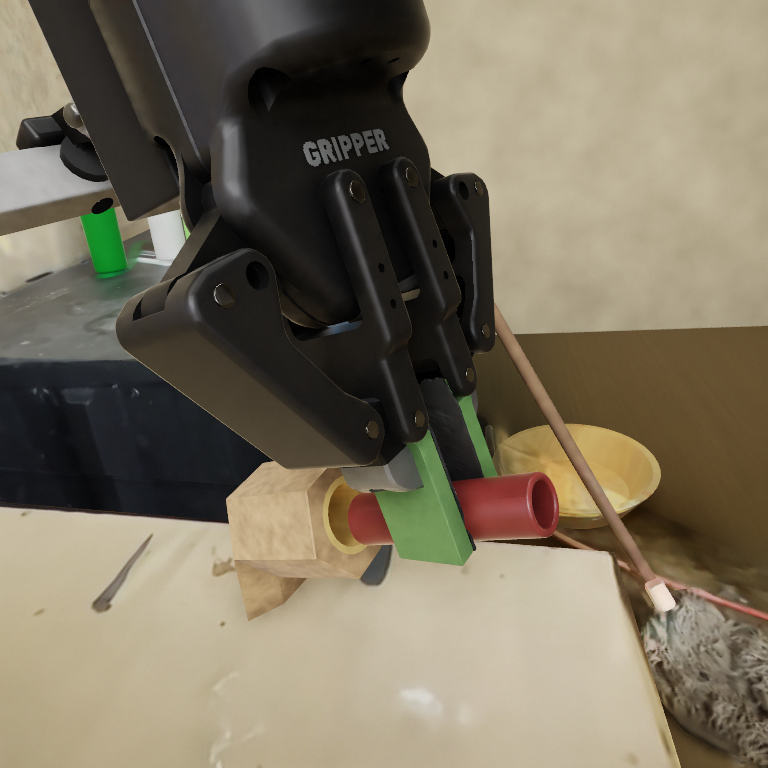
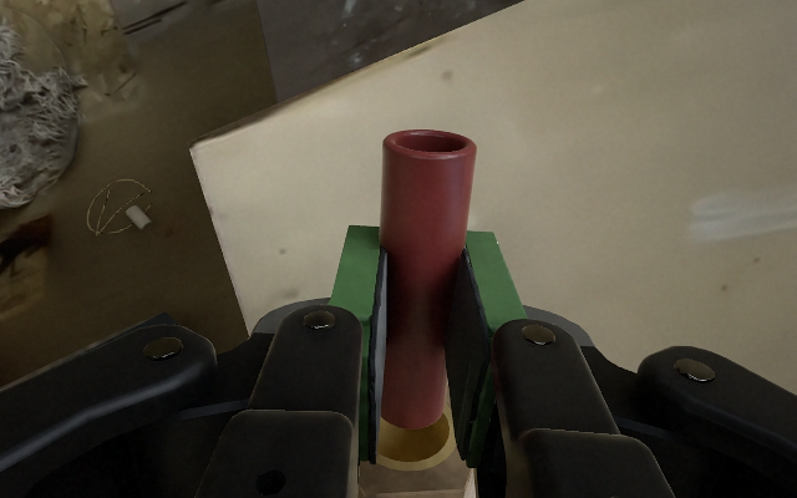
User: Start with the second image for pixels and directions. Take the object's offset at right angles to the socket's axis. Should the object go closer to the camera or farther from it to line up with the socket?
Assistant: Closer
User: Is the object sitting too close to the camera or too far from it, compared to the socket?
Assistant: Too far
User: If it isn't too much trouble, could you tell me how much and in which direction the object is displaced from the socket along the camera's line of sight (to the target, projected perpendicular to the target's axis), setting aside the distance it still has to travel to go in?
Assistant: 1.8 mm away from the camera
